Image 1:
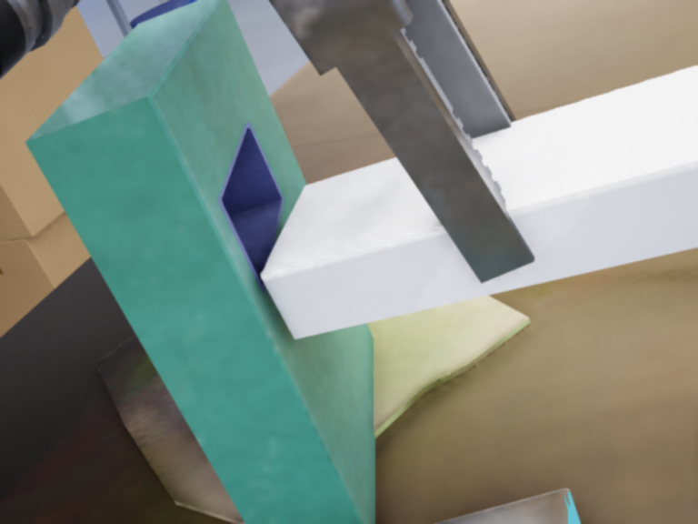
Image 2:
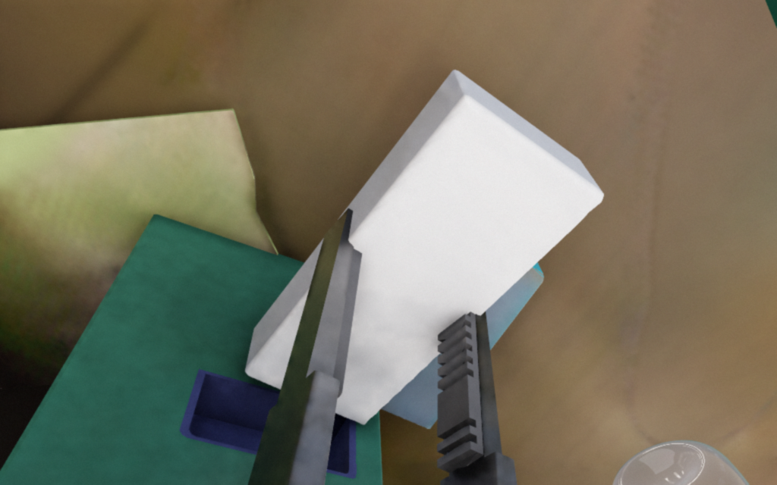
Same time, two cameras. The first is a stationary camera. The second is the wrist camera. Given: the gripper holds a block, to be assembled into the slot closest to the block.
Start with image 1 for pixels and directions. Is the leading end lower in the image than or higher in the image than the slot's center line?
Lower
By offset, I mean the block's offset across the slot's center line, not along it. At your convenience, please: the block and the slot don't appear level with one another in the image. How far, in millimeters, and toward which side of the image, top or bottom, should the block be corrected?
Toward the top, 17.0 mm
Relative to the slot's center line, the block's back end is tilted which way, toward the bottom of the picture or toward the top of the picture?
Down
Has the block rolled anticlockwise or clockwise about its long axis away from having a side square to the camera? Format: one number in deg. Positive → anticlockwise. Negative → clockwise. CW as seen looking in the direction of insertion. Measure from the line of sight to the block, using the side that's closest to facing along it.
+27.0
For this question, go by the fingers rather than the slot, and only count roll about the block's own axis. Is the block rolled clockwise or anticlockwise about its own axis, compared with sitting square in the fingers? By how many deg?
0.5° anticlockwise
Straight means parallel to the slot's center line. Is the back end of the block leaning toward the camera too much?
Yes
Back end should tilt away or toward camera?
away
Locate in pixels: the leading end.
[297, 257]
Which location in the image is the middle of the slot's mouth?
[255, 199]
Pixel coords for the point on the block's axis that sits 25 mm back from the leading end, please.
[389, 231]
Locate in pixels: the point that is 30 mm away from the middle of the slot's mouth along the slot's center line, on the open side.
[367, 161]
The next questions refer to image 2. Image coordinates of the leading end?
[307, 379]
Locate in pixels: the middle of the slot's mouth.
[275, 423]
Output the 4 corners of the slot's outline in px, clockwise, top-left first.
[205, 373], [349, 413], [348, 474], [187, 434]
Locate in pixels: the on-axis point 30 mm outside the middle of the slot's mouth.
[311, 355]
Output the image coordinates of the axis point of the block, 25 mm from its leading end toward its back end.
[349, 332]
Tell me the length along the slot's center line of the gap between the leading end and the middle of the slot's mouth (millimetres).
5.7
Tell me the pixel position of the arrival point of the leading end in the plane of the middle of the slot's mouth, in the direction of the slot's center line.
[301, 391]
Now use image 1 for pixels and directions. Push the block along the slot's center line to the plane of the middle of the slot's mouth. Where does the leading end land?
[276, 263]
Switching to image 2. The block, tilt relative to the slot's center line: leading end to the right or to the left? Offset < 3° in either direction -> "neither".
Left
